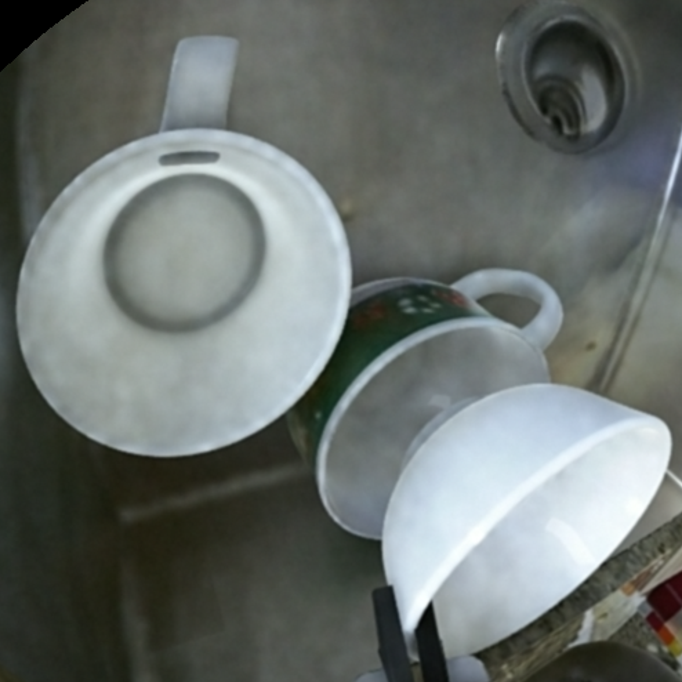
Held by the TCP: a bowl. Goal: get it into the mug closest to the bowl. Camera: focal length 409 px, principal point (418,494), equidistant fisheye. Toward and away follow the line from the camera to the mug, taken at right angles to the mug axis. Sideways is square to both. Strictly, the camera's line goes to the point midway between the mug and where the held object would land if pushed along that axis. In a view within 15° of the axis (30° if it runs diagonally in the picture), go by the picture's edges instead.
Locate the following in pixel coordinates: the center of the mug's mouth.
(449,447)

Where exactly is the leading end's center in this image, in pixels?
(461,455)

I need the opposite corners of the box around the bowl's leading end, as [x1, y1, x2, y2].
[398, 394, 516, 507]

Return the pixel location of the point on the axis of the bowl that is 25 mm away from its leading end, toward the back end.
(494,491)

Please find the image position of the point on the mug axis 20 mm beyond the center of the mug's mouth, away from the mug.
(474,476)

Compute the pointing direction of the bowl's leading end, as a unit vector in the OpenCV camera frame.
[-0.49, -0.65, 0.58]

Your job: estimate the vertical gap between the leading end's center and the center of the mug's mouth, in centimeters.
0.3

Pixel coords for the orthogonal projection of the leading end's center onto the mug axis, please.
(453,451)

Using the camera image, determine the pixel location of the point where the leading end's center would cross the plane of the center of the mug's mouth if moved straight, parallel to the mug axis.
(457,450)

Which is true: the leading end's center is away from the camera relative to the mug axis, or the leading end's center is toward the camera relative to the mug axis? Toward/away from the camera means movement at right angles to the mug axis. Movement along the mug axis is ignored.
Away

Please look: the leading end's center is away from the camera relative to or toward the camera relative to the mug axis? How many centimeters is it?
0.6 cm away
